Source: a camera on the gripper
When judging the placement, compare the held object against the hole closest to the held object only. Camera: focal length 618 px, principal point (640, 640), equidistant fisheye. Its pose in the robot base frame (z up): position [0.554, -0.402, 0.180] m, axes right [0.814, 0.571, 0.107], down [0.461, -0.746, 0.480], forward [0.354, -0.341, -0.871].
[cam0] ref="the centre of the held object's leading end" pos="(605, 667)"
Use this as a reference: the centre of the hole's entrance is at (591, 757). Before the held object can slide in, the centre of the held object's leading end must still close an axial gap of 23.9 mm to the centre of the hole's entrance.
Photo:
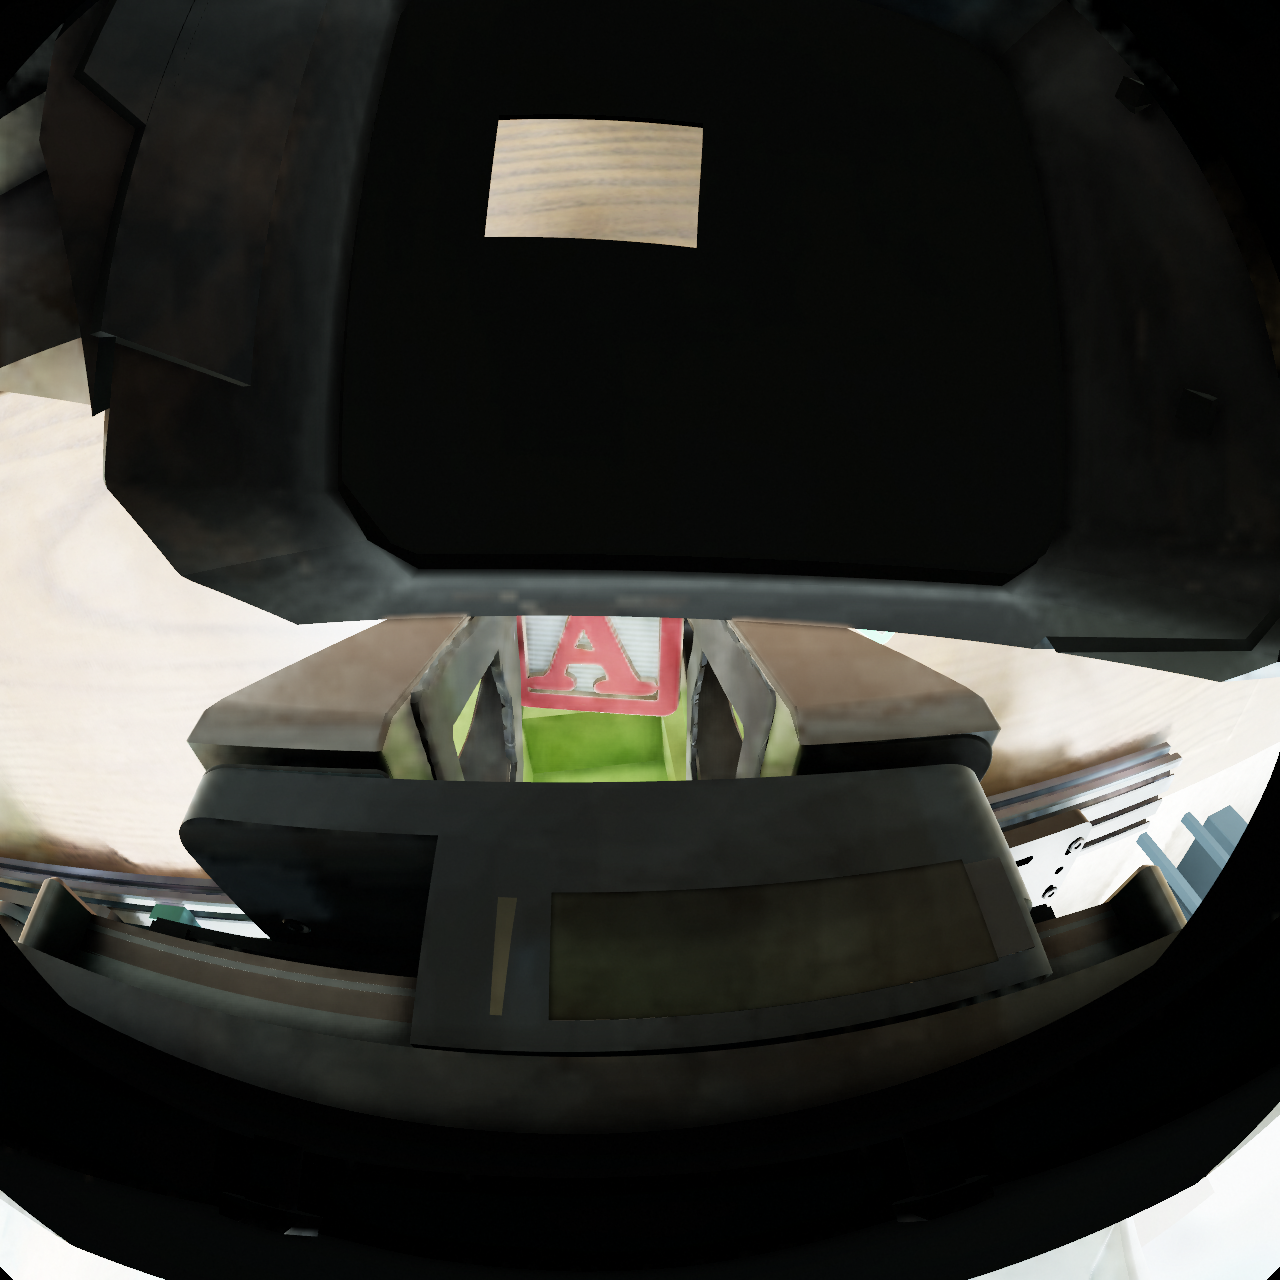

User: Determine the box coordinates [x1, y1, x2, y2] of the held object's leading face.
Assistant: [513, 627, 681, 718]
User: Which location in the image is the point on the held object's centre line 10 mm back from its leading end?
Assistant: (604, 622)
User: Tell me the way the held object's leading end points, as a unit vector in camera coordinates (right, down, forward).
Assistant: [-0.01, 0.87, 0.49]
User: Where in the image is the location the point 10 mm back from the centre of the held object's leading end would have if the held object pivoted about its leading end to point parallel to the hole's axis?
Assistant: (599, 622)
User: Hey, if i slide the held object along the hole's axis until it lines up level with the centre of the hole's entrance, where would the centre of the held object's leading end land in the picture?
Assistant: (617, 760)
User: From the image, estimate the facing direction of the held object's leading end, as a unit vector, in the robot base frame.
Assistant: [0.56, -0.83, -0.01]
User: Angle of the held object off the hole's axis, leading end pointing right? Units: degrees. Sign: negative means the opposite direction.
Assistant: -5
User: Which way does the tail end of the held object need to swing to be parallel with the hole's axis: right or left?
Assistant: left
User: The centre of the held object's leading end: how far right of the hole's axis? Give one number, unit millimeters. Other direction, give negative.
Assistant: +5.3
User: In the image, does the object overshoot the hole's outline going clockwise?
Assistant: Yes.
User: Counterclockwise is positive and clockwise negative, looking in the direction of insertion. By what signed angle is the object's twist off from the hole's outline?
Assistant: -10°
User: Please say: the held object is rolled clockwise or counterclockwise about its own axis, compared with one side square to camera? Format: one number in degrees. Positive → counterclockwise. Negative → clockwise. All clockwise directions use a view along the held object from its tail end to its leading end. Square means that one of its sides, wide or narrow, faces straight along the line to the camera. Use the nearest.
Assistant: -8
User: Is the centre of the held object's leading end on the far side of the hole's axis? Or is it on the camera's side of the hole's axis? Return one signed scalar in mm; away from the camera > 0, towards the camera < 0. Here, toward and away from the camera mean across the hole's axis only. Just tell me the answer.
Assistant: -2.3
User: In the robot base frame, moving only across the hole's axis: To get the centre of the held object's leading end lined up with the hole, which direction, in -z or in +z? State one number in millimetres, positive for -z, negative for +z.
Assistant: +2.1
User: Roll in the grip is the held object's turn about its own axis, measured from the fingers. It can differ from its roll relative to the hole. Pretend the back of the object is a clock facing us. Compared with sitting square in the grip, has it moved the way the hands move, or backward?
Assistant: It has moved the way the hands move, 8°.
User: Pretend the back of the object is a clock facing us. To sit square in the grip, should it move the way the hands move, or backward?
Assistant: It should move backward, 8°.
